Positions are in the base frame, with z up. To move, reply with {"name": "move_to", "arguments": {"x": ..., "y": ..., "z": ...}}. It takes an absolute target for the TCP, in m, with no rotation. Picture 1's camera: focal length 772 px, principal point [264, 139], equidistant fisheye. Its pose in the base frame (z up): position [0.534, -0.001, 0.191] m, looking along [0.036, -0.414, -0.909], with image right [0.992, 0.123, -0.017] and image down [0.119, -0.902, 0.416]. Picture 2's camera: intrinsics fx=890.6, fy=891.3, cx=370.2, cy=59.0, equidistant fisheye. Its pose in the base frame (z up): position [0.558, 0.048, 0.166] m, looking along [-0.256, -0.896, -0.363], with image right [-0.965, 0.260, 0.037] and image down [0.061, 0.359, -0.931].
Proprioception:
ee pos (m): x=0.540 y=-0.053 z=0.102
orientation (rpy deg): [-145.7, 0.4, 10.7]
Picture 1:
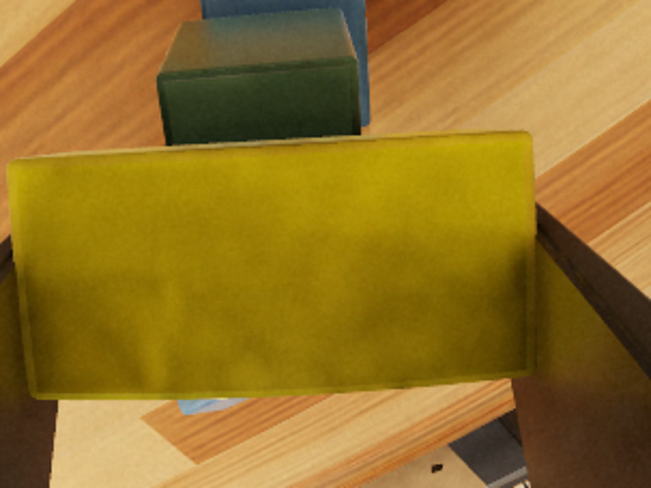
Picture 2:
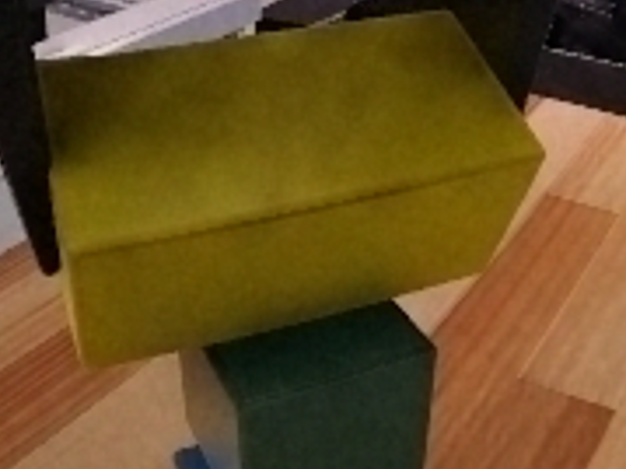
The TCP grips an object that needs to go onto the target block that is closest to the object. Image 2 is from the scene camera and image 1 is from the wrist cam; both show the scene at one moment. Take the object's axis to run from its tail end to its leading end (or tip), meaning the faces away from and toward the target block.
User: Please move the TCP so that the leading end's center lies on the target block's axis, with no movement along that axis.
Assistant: {"name": "move_to", "arguments": {"x": 0.537, "y": -0.044, "z": 0.102}}
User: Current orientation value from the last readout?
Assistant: [-145.7, 0.4, 10.7]
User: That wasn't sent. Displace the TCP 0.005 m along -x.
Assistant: {"name": "move_to", "arguments": {"x": 0.535, "y": -0.053, "z": 0.102}}
